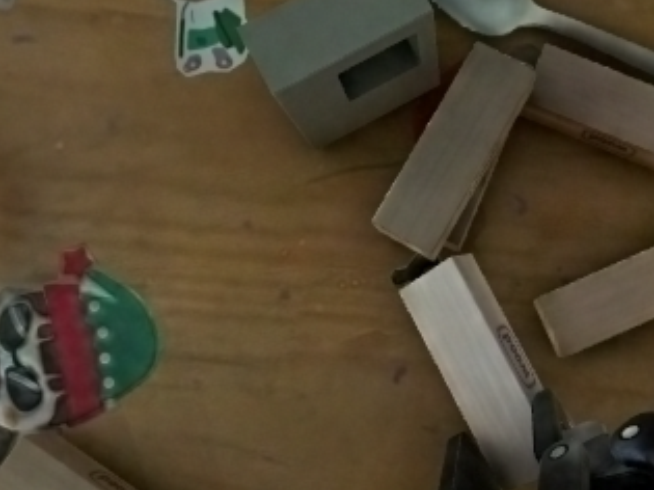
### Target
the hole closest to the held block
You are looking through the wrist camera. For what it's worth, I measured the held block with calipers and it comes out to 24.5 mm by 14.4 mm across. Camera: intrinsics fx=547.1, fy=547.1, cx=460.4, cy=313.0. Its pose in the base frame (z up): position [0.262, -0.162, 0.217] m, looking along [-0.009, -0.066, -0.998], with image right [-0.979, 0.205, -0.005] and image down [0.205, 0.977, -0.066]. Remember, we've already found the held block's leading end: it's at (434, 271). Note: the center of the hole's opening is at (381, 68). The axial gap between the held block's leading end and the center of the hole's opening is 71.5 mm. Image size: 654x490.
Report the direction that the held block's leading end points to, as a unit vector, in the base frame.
[0.27, -0.96, -0.01]
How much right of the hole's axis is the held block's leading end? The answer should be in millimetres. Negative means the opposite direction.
-17.6
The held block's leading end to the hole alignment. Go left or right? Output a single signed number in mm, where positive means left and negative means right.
-17.6
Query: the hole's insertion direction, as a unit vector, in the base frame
[0.29, -0.96, 0.00]
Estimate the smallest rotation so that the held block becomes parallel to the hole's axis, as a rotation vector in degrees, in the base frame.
[-1, 0, 1]
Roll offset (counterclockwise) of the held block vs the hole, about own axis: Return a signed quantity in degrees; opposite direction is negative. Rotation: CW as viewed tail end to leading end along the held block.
31
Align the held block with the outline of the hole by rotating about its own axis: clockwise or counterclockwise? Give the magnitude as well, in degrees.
Clockwise, 31 deg
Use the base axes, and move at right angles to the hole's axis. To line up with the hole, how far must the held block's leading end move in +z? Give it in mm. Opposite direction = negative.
-0.4
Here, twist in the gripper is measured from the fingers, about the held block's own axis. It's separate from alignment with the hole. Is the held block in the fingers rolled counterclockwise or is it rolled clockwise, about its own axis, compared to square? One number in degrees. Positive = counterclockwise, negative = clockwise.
15
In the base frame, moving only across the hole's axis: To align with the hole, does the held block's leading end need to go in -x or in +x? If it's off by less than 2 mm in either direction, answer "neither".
-x
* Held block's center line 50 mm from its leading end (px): (504, 403)
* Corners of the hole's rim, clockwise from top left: (336, 74), (416, 32), (421, 63), (349, 101)
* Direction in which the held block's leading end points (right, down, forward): [-0.47, -0.88, 0.08]
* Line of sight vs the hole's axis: 62 deg
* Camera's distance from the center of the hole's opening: 21.1 cm
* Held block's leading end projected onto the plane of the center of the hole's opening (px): (336, 92)
